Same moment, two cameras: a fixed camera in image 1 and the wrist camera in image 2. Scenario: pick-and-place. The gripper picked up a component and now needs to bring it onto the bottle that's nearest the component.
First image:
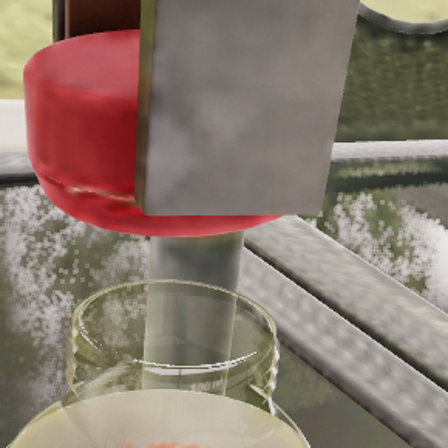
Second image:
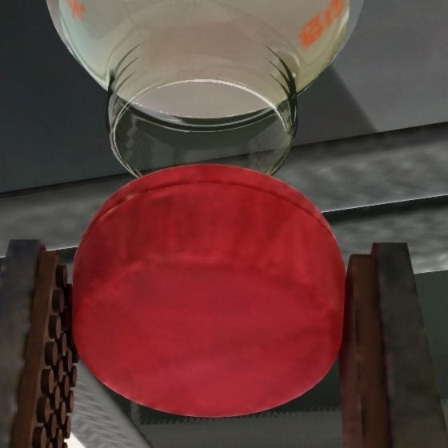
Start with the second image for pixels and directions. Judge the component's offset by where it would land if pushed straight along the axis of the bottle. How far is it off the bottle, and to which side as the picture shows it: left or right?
1.6 mm to the right

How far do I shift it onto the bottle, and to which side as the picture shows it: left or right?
1.6 mm to the left

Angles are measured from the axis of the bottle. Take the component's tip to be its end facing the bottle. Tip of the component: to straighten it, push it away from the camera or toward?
Toward
